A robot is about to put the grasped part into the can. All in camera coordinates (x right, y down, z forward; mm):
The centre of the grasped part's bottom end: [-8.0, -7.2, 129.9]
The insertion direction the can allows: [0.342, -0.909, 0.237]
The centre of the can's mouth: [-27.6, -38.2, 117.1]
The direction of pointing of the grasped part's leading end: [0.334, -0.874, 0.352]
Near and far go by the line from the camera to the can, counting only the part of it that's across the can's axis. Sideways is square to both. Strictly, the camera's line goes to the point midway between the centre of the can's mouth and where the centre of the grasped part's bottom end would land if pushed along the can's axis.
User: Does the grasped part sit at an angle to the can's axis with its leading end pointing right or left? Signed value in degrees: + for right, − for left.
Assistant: 2

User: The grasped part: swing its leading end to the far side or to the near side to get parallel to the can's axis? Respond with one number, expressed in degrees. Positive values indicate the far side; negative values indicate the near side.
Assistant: -7

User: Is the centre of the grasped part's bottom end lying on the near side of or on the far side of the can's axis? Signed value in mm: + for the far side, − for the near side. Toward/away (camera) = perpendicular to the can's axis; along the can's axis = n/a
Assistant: 11.2

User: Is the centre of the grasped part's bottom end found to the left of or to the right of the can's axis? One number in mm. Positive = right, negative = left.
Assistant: 32.3
